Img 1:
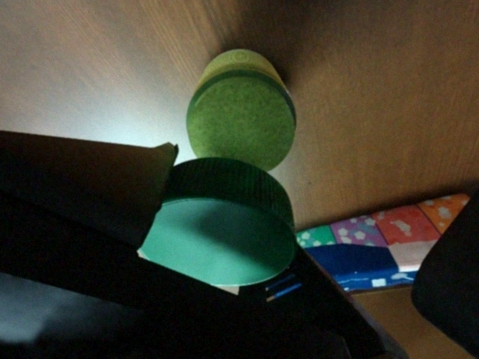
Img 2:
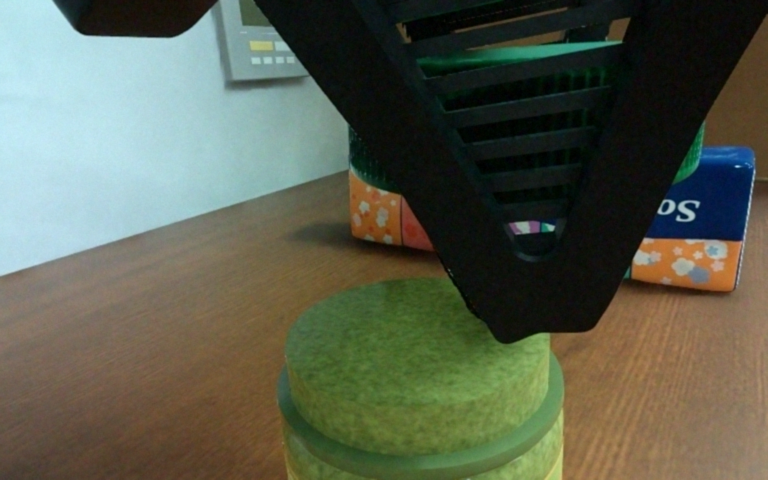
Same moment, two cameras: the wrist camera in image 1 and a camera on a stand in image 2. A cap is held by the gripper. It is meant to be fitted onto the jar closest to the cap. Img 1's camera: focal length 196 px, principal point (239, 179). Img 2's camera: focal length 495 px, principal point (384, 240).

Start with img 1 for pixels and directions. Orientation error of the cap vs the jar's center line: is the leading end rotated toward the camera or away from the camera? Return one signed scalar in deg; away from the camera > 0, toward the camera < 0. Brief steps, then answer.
If it were straight, the cap would be seen about 52° from end-on
It's seen about 50° from end-on
Its back end leans 52 - 50 = 2° toward the camera, so its leading end points away from the camera
Answer: 2

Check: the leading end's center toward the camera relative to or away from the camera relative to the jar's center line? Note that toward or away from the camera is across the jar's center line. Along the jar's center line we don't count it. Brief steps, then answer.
Img 1: leading end at (221, 214), jar at (241, 139)
Img 2: leading end at (510, 155), jar at (414, 325)
Let g be the gap along the axis, d the offset away from img 1's camera, and s the offset to the right in img 1
s ≈ -8.8 mm
In img 1 it looks 35.1 mm out along the axis: 0.5 g + 0.87 d + 0.07 s = 35.1
In img 2 it looks 33.4 mm out along the axis: 0.88 g + 0.23 d + 0.42 s = 33.4
Solving: g = 37.0 mm, d = 19.8 mm
Answer: away
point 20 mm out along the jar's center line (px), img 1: (242, 160)
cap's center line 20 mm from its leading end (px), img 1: (215, 252)
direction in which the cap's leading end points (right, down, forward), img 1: [0.05, -0.64, 0.77]
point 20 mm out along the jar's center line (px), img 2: (409, 242)
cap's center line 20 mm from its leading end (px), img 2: (513, 52)
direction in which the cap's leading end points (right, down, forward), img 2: [0.07, 0.93, 0.37]
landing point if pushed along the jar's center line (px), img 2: (509, 316)
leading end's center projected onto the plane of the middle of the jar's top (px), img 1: (225, 167)

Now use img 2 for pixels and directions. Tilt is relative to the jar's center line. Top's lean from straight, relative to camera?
3° toward the camera.

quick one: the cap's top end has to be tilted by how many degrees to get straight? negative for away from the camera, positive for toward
-3°
